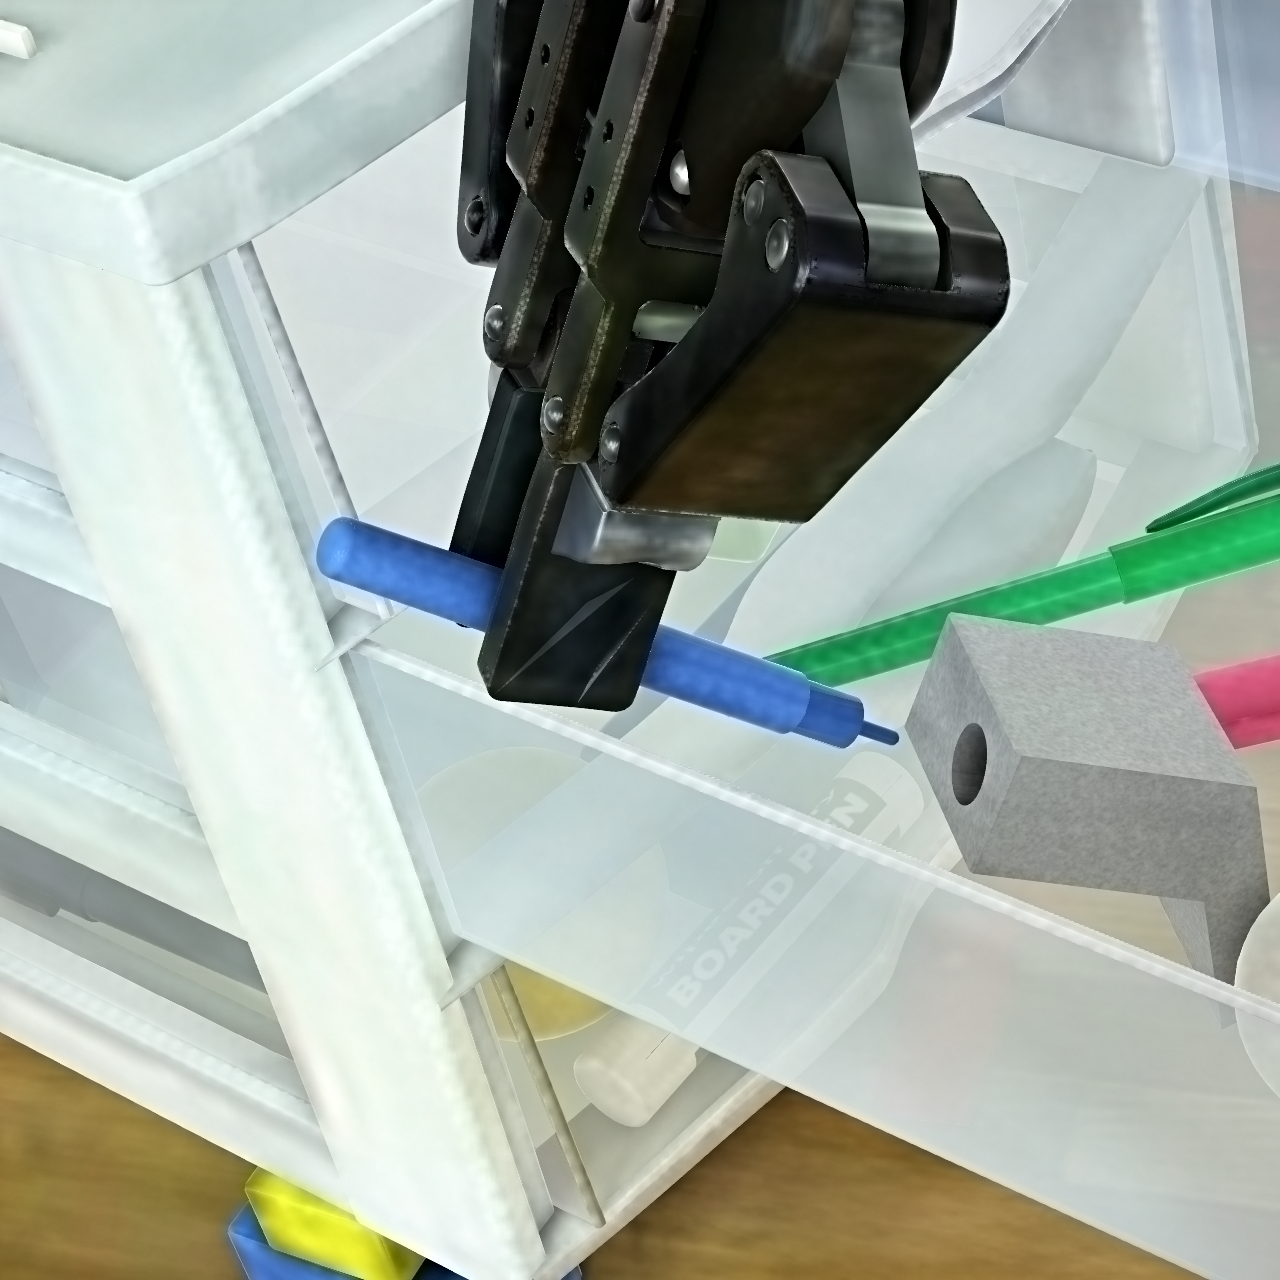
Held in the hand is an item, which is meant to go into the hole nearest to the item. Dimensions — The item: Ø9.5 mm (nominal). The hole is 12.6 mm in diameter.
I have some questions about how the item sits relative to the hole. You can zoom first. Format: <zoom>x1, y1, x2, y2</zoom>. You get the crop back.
<zoom>750, 560, 1130, 940</zoom>
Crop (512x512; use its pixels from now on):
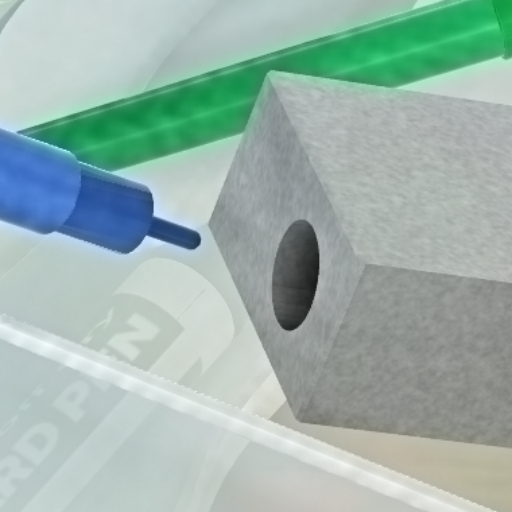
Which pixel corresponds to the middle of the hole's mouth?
(295, 275)
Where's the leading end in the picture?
(198, 242)
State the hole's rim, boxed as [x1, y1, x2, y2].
[271, 219, 319, 330]
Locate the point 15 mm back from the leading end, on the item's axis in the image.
(91, 205)
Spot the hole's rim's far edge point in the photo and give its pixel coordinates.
(272, 271)
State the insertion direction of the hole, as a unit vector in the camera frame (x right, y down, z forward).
[0.94, 0.13, 0.32]
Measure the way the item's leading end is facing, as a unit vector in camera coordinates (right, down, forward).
[0.82, 0.28, 0.51]
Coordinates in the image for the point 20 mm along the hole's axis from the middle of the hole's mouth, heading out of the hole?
(130, 253)
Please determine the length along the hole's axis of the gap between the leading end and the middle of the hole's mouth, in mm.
12.9
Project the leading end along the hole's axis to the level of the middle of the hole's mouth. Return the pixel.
(304, 256)
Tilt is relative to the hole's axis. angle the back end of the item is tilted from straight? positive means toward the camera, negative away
+13°
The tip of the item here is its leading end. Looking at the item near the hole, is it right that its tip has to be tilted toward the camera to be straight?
Yes
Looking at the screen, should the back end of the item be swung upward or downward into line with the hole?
downward
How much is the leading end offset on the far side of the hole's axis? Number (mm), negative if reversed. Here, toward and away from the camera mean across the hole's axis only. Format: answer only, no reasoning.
-1.9
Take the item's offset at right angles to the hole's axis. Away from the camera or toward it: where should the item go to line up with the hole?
Away from it
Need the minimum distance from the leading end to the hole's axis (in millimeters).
2.9
